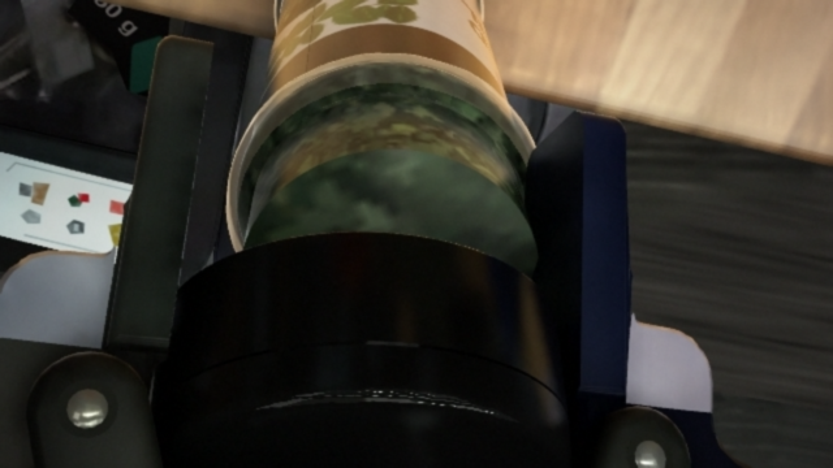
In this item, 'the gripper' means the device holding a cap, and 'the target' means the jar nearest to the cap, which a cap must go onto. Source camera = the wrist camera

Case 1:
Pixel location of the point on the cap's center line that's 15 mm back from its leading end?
(360, 450)
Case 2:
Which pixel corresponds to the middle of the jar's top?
(390, 283)
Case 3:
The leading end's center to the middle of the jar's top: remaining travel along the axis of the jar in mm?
11.7 mm
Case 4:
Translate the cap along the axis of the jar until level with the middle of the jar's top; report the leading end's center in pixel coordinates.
(361, 288)
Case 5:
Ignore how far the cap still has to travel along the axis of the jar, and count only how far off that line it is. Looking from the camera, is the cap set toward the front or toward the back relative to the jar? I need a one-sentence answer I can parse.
It is set toward the back.
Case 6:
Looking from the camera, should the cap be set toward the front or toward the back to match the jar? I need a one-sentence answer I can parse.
It should be set toward the front.
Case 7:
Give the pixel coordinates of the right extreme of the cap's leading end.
(554, 336)
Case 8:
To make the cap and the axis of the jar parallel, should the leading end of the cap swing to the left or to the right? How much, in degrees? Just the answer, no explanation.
Left, 1 degree
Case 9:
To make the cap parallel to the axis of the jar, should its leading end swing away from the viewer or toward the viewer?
Away
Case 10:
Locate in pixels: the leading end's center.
(361, 339)
